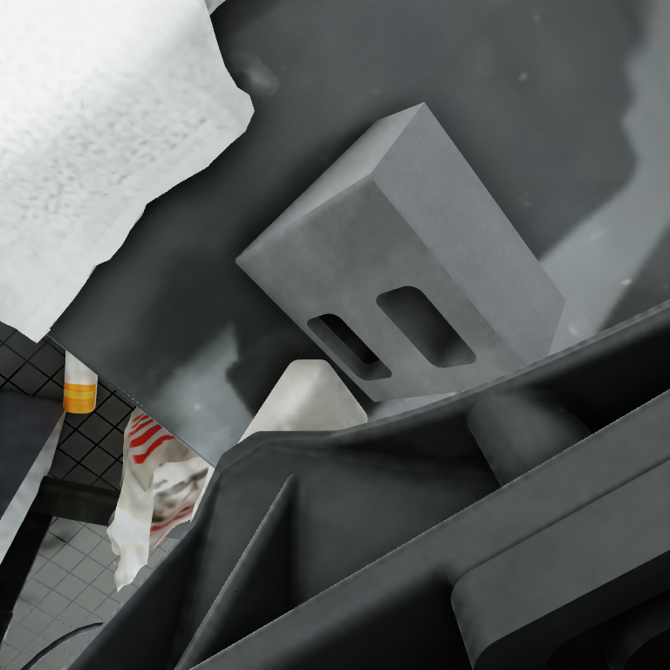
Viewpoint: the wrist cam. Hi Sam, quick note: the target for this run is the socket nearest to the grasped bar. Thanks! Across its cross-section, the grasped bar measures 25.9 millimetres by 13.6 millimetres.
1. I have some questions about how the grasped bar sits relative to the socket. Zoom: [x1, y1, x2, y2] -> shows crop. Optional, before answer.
[280, 280, 450, 450]
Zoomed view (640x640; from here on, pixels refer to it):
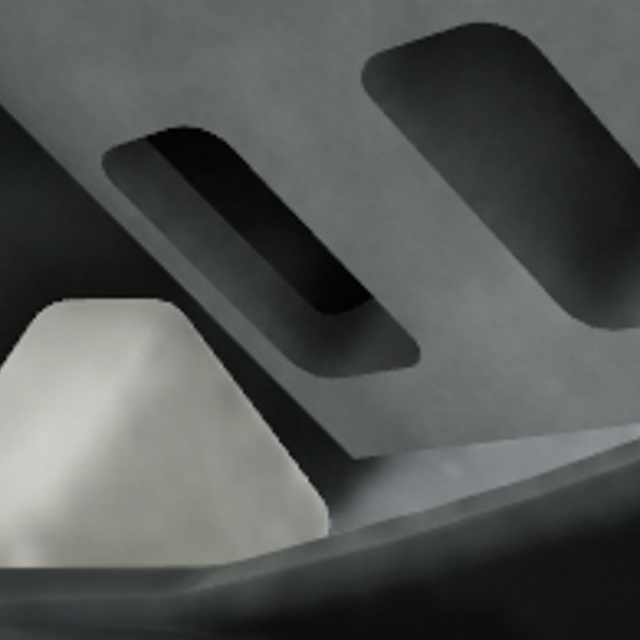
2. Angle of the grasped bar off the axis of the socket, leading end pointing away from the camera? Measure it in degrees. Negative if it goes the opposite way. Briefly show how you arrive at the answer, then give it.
If it were straight, the grasped bar would be seen about 63° from end-on
It's seen about 63° from end-on
Its rear end leans 63 - 63 = 0°
=> 0
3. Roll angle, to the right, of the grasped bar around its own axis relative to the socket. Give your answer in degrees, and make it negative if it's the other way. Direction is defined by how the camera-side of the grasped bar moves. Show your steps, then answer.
Across its leading end, its midline runs from (114, 285) to (284, 503)
Matched to the socket, that would run from (89, 288) to (310, 503)
So it's rolled about 13° to the right
=> 13
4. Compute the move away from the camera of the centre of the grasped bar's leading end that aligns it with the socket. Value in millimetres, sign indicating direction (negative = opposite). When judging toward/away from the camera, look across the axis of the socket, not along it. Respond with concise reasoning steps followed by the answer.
Leading end at (203, 399), socket at (260, 259)
Gap along the axis ≈ 11.5 mm
Pushed straight in, it lands at (273, 281)
Its miss has a component of 12.7 px further from the camera
Scale that way ≈ 6.84 px/mm
Offset = 12.7 / 6.84 = 1.9 mm
=> -1.9
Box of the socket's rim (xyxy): [86, 115, 436, 384]
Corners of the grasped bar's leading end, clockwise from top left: (51, 284), (179, 285), (348, 509), (222, 496)
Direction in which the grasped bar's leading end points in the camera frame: [0.46, -0.72, 0.52]
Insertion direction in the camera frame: [0.46, -0.72, 0.52]
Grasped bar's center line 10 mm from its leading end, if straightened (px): (137, 510)
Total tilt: 0 degrees
